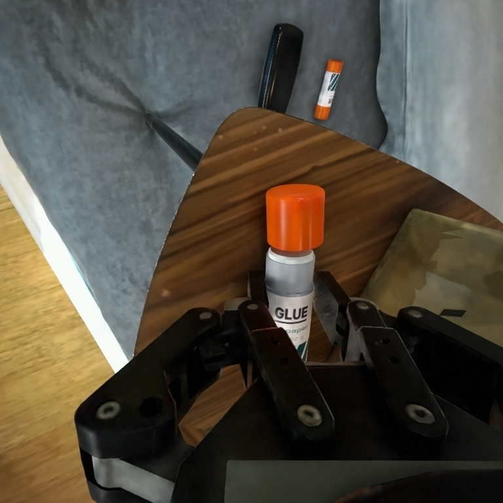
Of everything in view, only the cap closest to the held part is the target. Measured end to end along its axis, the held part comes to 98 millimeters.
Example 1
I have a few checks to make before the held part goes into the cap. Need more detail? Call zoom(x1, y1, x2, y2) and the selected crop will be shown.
zoom(220, 230, 360, 370)
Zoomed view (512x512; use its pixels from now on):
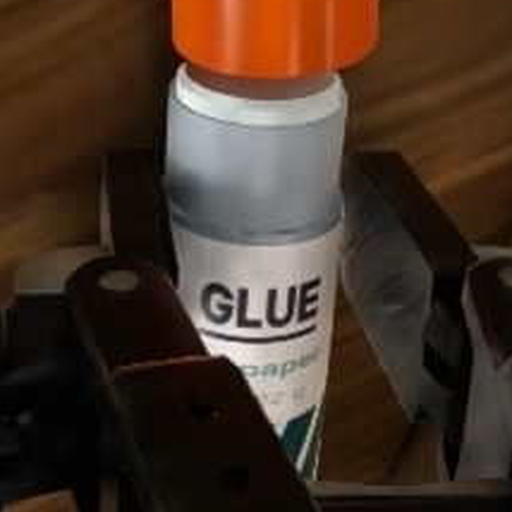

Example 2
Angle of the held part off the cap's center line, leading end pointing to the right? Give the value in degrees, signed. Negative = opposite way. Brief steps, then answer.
Leading end at (259, 69)
30 mm back along its center line: (246, 260)
If it were straight, that would be at (261, 256)
The difference has a component of 15.2 px to the left
At about 6.86 px/mm, that's 15.2 / 6.86 = 2.2 mm
Its back end leans asin(2.2 / 30) = 4° that way, so its leading end points to the right
Answer: 4

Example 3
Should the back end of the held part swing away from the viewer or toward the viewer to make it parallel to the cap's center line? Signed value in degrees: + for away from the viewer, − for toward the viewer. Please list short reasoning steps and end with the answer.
Leading end at (259, 69)
30 mm back along its center line: (246, 260)
If it were straight, that would be at (261, 256)
The difference has a component of 4.5 px toward the viewer
At about 3.74 px/mm, that's 4.5 / 3.74 = 1.2 mm
Its back end leans asin(1.2 / 30) = 2° that way, so its leading end points away from the viewer
Answer: 2
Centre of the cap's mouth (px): (274, 37)
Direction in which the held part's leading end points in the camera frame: [0.02, -0.93, -0.38]
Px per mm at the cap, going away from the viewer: 2.8
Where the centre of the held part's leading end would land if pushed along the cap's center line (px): (259, 38)
